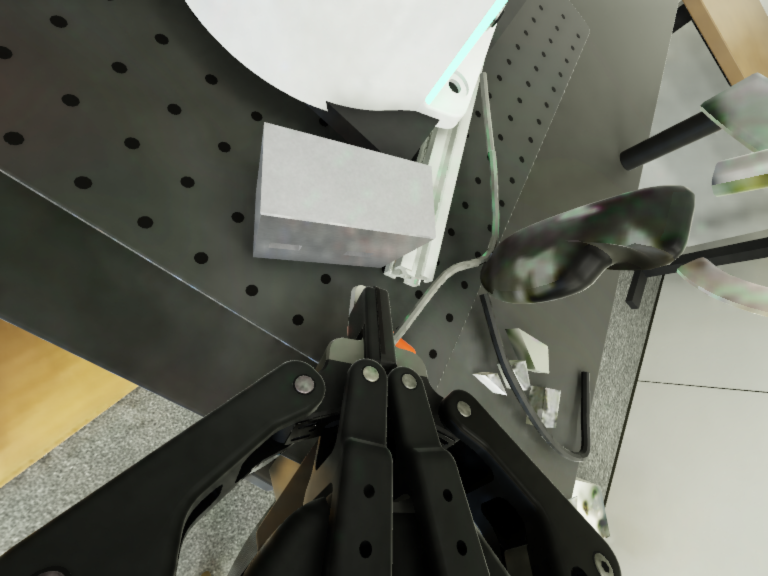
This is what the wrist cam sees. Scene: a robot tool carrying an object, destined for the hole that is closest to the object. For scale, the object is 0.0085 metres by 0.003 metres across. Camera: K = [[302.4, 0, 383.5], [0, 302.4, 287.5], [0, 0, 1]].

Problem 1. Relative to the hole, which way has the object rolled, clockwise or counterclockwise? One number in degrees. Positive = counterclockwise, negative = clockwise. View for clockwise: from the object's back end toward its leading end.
-19
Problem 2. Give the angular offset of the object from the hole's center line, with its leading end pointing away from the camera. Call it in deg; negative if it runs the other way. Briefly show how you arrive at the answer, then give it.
If it were straight, the object would be seen about 80° from end-on
It's seen about 71° from end-on
Its back end leans 80 - 71 = 9° toward the camera, so its leading end points away from the camera
Answer: 9
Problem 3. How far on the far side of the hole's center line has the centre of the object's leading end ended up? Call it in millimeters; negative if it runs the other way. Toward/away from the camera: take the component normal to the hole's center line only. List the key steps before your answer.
Leading end at (361, 286), hole at (358, 254)
Gap along the axis ≈ 15.6 mm
Pushed straight in, it lands at (360, 253)
Its miss has a component of 0.4 px toward the camera
Scale that way ≈ 0.6 px/mm
Offset = 0.4 / 0.6 = 0.7 mm
Answer: -0.7
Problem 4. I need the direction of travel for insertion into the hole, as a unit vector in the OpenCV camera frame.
[-0.03, -0.98, 0.17]
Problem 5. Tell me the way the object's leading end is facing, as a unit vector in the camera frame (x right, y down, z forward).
[0.07, -0.94, 0.33]
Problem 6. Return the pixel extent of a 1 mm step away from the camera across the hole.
0.6
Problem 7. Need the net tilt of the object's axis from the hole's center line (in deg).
11°
